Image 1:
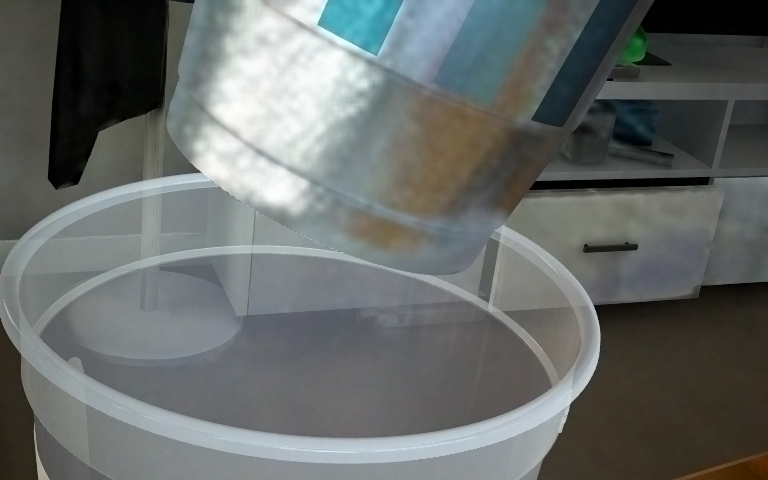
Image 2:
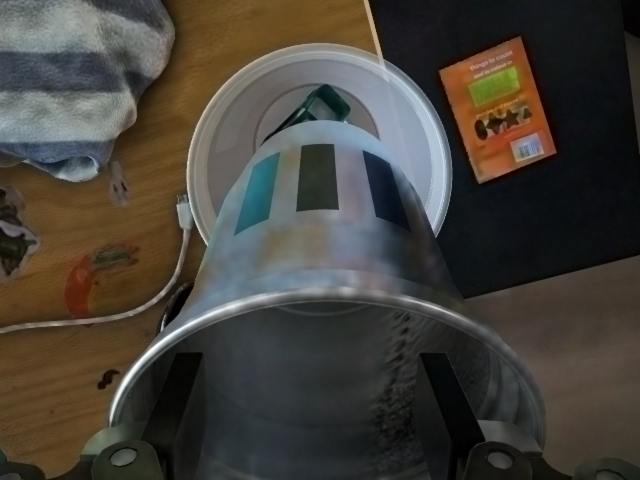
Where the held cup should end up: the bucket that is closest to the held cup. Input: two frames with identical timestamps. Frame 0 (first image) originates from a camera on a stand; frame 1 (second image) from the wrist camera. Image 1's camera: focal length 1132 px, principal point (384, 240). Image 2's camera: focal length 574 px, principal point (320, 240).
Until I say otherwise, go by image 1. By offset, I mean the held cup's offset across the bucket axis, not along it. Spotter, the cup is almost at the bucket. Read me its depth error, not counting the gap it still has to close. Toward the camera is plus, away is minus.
-0.9 mm

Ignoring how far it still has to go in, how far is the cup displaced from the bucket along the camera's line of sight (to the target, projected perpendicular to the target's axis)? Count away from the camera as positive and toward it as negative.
+0.9 mm

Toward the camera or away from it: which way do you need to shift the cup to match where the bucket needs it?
Toward

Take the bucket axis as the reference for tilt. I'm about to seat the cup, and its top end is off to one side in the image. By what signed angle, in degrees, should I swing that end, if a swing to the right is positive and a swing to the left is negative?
-18°

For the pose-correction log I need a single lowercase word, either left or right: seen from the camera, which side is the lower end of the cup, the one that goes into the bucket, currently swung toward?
left

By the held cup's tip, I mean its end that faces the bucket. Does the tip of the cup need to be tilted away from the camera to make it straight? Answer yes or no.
yes

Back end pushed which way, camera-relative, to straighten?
Toward the camera.

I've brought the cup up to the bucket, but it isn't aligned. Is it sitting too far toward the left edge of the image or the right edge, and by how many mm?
The right edge, 1.2 mm

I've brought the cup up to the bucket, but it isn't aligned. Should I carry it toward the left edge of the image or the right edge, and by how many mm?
The left edge, 1.2 mm
